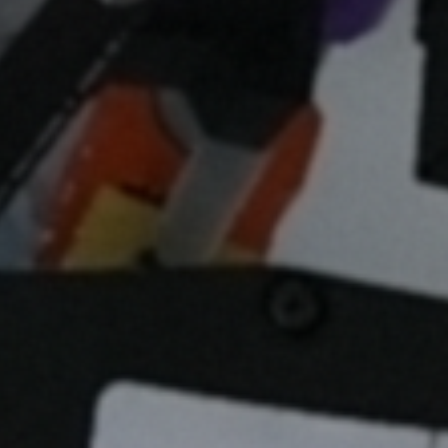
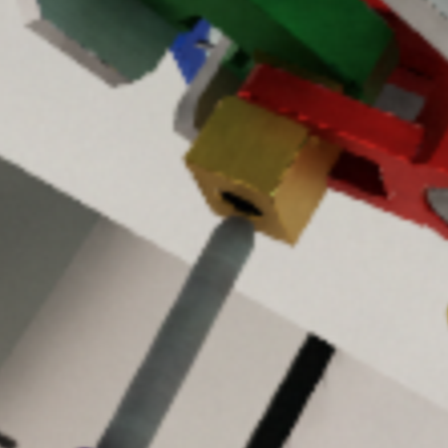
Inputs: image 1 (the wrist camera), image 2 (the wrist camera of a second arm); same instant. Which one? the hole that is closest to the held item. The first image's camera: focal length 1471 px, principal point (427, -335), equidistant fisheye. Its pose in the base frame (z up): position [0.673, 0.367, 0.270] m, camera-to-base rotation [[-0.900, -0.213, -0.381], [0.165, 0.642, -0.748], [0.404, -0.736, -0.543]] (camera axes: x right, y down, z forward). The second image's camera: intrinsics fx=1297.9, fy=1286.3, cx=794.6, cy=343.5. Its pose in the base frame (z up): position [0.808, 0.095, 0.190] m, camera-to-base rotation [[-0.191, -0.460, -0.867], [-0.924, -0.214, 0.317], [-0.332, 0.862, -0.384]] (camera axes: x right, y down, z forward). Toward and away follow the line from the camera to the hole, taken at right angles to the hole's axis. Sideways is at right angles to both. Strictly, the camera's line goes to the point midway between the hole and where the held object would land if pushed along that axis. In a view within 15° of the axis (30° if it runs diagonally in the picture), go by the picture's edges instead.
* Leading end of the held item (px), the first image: (175, 254)
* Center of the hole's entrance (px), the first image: (164, 276)
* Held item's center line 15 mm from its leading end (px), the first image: (210, 191)
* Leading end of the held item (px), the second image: (242, 221)
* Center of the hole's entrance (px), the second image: (240, 205)
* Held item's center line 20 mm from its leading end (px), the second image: (196, 308)
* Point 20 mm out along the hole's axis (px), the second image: (188, 290)
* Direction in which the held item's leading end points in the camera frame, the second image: [0.27, -0.88, 0.40]
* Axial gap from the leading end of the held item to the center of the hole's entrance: 2.9 mm
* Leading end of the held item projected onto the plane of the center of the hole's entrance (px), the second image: (250, 209)
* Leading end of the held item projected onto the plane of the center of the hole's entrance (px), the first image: (169, 264)
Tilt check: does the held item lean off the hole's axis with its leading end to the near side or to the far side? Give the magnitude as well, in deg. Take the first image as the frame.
3.3° to the near side
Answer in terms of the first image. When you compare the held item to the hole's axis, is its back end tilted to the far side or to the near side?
Far side
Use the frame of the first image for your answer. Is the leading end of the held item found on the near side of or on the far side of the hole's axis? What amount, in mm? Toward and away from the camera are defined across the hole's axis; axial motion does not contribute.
2.0 mm to the far side
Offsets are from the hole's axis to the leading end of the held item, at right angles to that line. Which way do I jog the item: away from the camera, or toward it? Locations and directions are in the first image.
toward
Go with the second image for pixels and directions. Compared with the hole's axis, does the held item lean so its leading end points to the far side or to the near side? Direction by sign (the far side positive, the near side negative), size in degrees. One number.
+2.4
